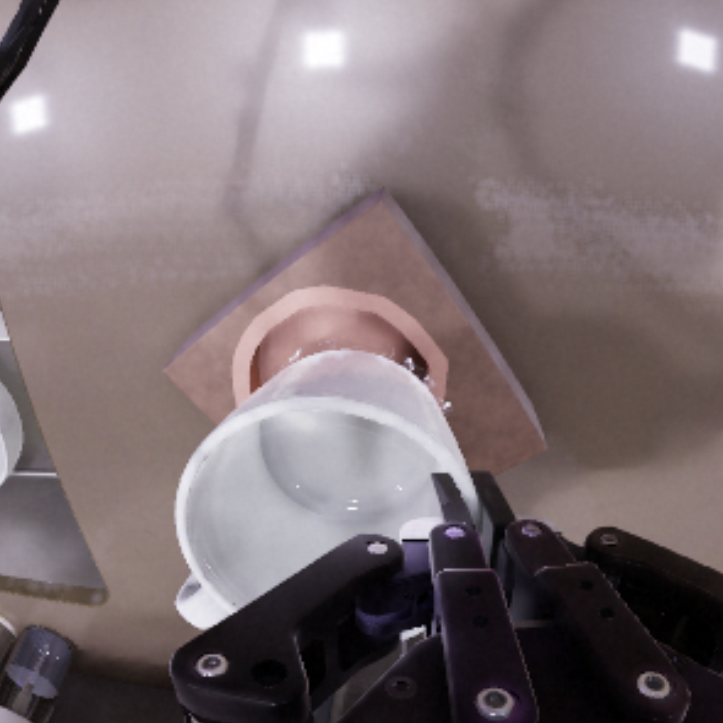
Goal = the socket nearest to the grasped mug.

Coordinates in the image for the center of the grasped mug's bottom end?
(350, 437)

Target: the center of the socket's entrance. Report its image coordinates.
(337, 391)

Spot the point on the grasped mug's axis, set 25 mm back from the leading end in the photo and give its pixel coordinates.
(343, 468)

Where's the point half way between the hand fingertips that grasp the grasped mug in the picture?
(457, 505)

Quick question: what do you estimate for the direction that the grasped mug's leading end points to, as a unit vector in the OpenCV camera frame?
[0.08, -0.52, 0.85]

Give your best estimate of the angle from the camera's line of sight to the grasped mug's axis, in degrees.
26.7

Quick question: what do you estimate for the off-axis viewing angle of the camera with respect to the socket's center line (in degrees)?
29.9

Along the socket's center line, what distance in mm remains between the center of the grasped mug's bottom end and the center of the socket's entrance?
33 mm

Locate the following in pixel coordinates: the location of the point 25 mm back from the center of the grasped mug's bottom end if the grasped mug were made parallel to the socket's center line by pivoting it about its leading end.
(344, 477)

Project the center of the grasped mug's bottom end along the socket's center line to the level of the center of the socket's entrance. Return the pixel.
(356, 395)

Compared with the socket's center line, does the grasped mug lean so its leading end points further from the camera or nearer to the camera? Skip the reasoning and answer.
Further

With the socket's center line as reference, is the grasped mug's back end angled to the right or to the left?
Left

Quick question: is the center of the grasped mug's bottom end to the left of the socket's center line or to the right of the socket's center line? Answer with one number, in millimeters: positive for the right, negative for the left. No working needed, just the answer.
8

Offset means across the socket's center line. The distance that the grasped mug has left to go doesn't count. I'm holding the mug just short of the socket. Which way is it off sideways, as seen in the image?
Right.
